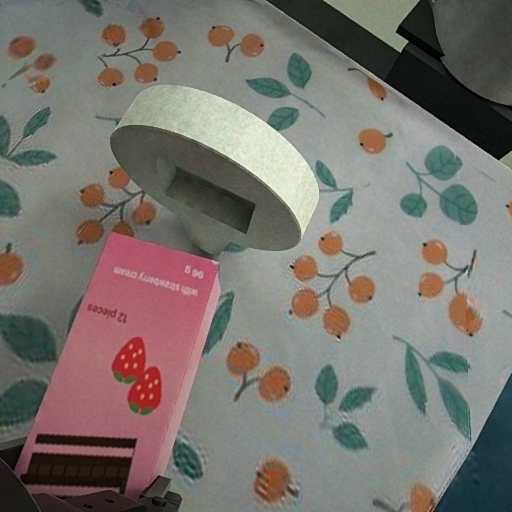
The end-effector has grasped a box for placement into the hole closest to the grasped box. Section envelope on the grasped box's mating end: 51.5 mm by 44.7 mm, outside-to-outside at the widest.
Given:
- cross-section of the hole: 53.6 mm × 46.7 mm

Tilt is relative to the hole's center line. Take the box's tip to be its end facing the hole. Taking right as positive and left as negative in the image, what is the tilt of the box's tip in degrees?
-9°

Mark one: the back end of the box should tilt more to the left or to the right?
left

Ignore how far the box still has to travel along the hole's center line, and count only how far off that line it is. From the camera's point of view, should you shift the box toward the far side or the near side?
The far side

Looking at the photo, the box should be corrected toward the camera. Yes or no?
No
